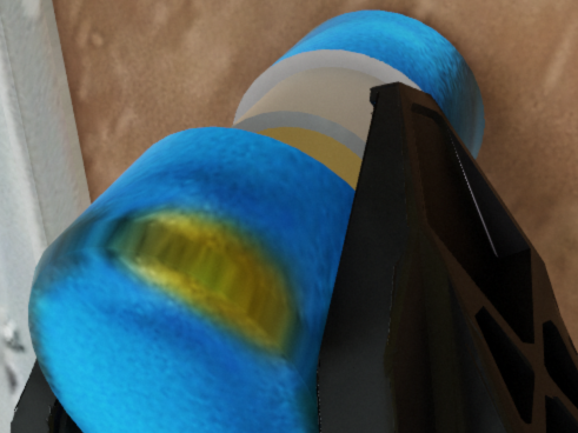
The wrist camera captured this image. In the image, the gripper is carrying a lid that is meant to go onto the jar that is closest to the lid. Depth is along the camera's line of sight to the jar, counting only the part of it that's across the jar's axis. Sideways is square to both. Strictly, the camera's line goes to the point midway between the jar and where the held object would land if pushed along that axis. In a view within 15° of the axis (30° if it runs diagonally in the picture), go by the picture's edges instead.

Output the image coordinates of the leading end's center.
(265, 262)
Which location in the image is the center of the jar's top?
(298, 216)
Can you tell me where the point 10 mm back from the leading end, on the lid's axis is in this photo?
(216, 326)
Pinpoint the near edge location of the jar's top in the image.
(359, 136)
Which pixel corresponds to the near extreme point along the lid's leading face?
(338, 167)
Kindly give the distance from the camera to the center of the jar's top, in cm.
13.4 cm
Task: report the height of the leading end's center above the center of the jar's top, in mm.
20
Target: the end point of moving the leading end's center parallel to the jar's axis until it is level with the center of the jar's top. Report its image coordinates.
(325, 183)
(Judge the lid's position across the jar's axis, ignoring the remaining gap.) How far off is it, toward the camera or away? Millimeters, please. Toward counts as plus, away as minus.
+6 mm
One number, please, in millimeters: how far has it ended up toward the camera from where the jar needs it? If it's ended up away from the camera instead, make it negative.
+6 mm
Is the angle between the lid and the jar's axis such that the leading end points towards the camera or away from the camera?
towards
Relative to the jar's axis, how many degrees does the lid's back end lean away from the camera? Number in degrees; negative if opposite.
14
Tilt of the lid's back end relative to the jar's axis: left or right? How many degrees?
0°
